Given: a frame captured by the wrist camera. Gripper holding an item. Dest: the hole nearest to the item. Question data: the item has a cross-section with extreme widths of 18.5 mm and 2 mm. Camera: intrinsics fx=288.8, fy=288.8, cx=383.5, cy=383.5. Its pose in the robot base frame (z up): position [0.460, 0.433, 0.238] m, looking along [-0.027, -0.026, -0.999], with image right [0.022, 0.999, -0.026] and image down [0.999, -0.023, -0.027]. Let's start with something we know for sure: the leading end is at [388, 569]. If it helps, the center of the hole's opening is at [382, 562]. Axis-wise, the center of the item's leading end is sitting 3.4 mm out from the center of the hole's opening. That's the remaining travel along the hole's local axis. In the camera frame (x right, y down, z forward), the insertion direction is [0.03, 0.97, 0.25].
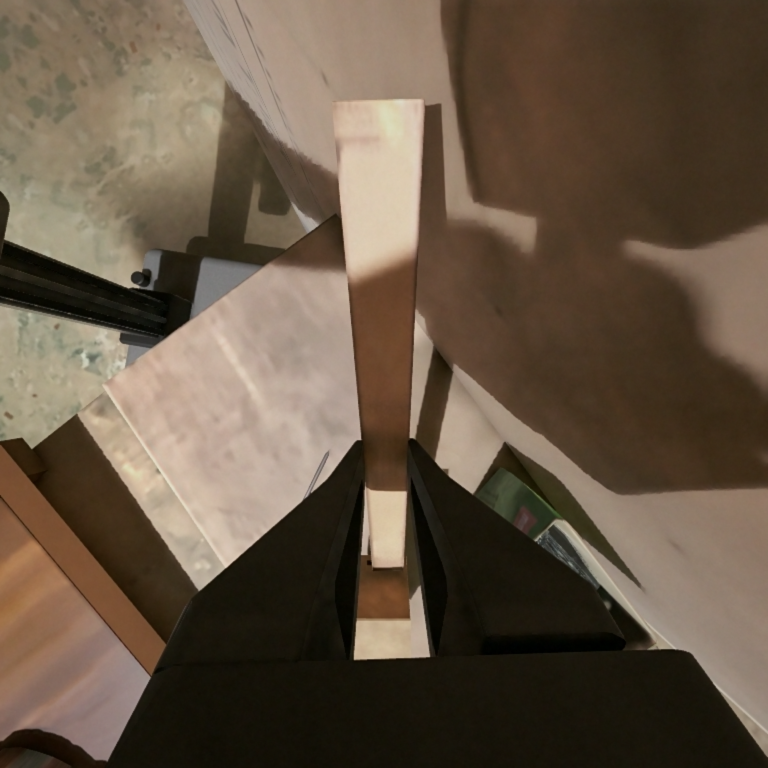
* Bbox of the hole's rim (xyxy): [365, 560, 398, 565]
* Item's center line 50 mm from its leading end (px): [387, 523]
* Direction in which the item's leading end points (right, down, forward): [0.02, 0.82, 0.57]
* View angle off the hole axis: 44 degrees
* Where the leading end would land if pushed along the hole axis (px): [388, 574]
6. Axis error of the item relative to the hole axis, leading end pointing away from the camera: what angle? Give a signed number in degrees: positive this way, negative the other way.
20
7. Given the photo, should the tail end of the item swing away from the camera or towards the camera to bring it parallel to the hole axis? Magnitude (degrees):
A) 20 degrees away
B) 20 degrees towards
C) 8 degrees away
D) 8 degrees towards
A
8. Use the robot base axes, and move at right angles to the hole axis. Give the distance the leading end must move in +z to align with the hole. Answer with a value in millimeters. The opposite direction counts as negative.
-7.7
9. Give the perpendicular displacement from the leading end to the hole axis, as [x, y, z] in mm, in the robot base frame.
[-2.2, -3.8, -7.7]
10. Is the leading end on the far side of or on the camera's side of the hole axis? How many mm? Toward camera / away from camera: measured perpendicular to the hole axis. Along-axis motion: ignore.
Camera's side, 8.2 mm
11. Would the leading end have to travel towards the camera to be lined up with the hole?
No
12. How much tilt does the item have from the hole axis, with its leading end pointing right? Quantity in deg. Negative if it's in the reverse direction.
0
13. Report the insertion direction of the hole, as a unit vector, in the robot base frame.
[0.96, 0.00, -0.28]
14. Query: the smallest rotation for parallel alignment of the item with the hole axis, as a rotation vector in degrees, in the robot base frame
[0, -20, 1]
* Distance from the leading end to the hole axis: 8.9 mm
